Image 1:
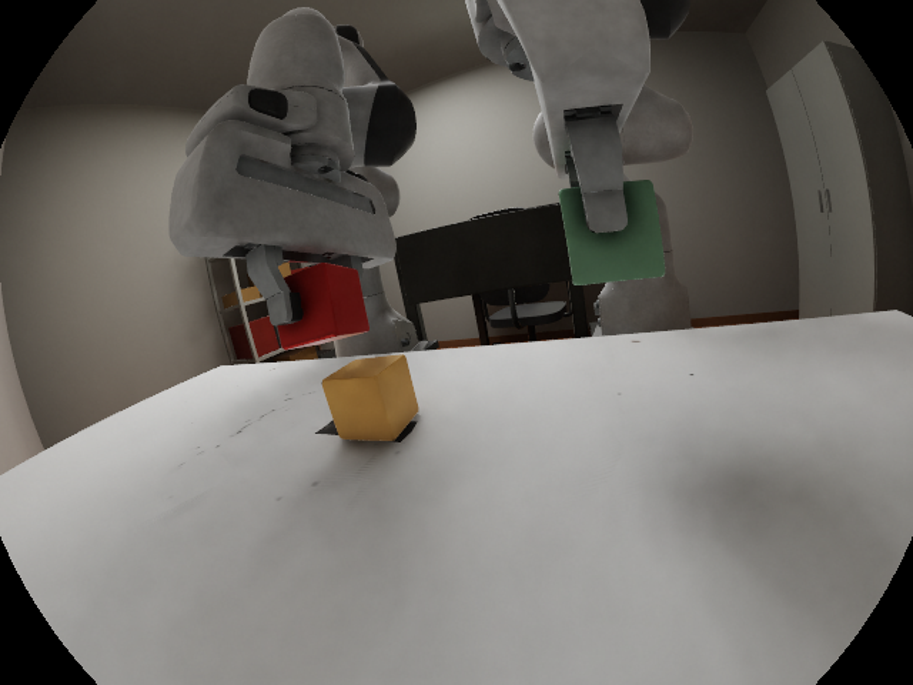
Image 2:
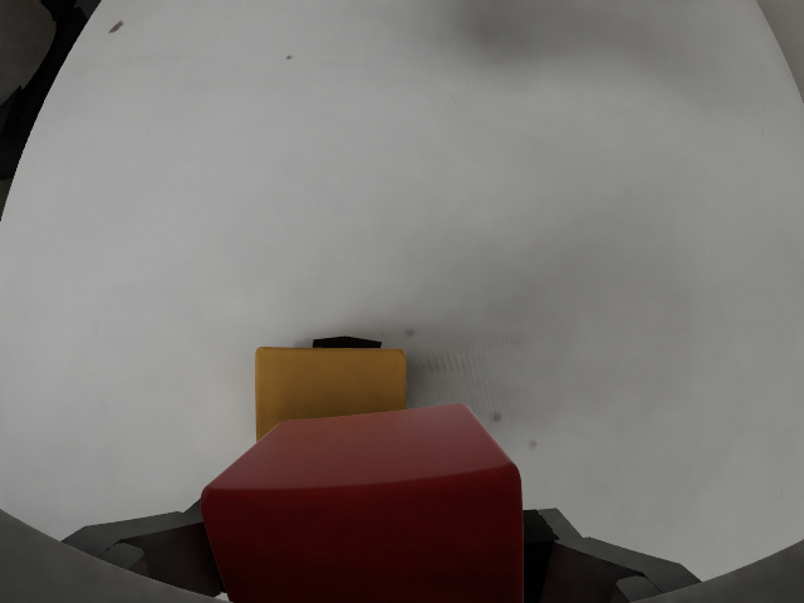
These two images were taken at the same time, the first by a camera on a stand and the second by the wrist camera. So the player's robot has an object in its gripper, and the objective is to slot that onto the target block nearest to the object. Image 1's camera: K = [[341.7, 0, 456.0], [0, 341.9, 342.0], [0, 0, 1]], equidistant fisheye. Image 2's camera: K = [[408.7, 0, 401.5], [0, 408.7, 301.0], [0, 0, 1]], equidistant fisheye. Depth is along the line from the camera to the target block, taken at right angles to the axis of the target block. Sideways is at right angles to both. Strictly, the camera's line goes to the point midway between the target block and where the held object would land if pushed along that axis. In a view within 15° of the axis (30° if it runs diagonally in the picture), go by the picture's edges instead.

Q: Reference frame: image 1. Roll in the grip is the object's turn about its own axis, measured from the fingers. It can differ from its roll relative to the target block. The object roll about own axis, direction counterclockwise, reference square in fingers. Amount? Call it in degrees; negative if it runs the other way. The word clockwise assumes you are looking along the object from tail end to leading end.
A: 10

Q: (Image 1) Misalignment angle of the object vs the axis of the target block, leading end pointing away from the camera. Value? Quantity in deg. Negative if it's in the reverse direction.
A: -11

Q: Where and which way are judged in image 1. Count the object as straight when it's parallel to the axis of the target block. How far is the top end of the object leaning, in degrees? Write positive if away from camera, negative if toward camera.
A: +11°

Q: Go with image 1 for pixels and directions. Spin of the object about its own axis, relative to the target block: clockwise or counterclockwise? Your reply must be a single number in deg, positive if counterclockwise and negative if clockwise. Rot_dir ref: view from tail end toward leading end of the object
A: 7

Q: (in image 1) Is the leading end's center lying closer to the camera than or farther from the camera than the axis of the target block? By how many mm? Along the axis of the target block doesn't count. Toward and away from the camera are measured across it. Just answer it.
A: 0 mm

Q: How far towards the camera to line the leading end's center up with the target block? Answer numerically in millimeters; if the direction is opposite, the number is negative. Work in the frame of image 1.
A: 0

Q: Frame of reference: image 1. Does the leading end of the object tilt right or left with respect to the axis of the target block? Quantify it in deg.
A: left, 2°

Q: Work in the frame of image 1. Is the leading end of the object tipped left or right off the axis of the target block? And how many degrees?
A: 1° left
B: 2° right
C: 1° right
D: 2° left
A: D

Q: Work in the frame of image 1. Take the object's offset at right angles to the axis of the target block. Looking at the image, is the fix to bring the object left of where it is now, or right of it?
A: The fix is to bring it right.
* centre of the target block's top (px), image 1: [363, 366]
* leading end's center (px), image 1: [327, 340]
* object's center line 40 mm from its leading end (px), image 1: [316, 284]
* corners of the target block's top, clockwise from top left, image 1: [319, 380], [354, 359], [406, 353], [375, 376]
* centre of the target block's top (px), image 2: [331, 424]
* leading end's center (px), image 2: [383, 499]
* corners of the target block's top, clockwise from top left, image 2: [254, 345], [407, 348], [407, 494], [258, 495]
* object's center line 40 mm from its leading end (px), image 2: [375, 595]
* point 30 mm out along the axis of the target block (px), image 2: [332, 446]
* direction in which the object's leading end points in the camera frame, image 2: [-0.01, 0.04, 1.00]
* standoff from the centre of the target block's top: 25 mm
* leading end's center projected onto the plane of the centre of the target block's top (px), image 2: [372, 472]
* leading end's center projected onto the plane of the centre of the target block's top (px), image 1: [336, 374]

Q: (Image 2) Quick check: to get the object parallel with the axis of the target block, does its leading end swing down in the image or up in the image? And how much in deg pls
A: down, 5°

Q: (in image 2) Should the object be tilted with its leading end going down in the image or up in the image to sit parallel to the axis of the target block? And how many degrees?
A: down, 5°
